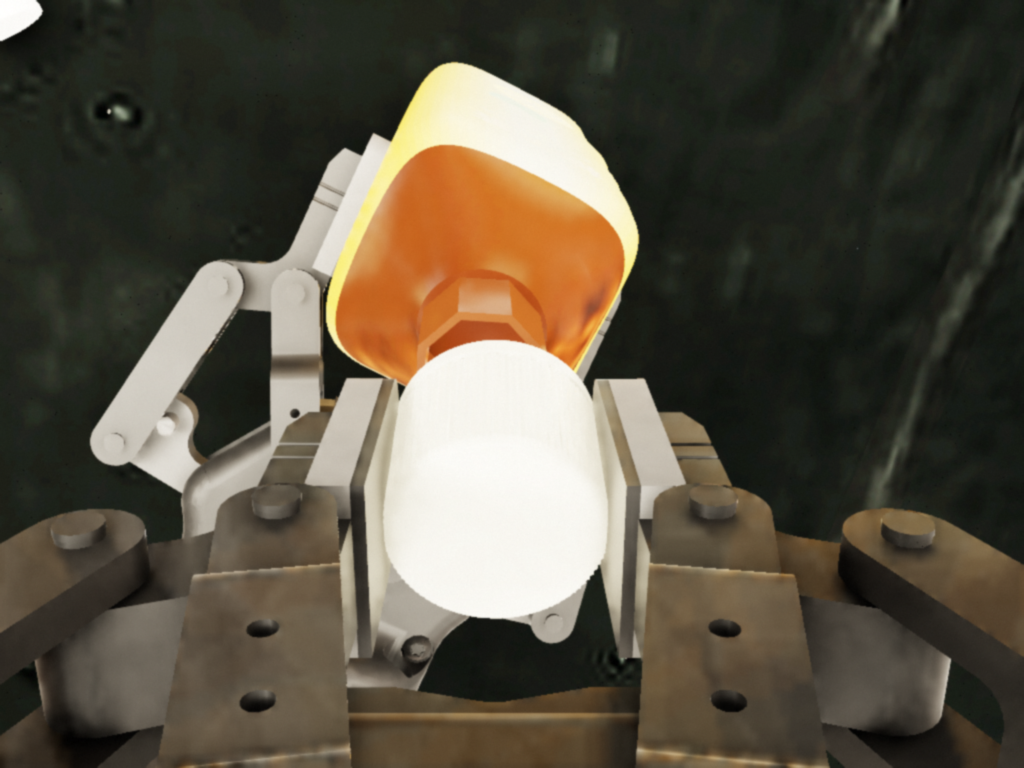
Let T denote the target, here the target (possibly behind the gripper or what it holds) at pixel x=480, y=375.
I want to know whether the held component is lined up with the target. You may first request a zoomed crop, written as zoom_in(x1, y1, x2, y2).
zoom_in(250, 170, 710, 630)
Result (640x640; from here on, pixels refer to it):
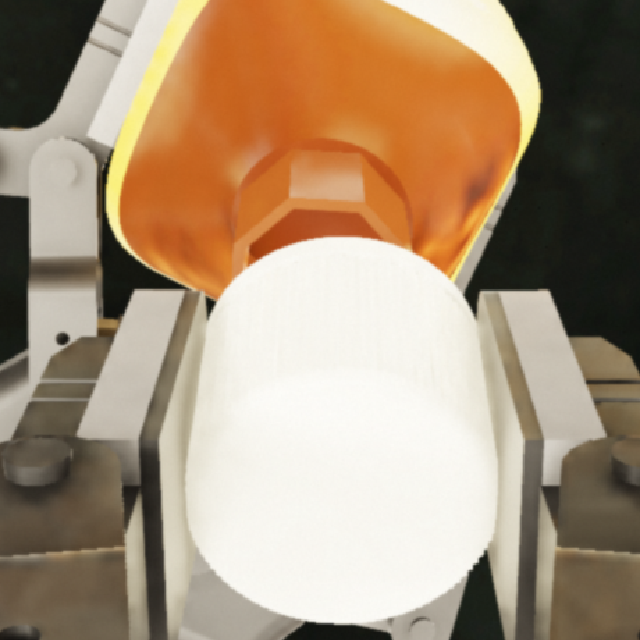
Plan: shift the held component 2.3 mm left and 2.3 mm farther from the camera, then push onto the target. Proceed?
No. Tilt the held component's rear end 9° closer to the camera, pivoting on its leading end. Then make that move, and push it straight on.
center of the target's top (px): (320, 285)
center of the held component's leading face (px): (342, 359)
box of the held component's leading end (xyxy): [202, 236, 481, 471]
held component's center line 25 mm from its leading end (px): (342, 507)
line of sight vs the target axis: 20°
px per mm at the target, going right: 8.2
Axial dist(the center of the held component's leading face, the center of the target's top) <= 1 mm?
no
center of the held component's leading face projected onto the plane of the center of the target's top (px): (339, 267)
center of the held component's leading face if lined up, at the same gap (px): (319, 379)
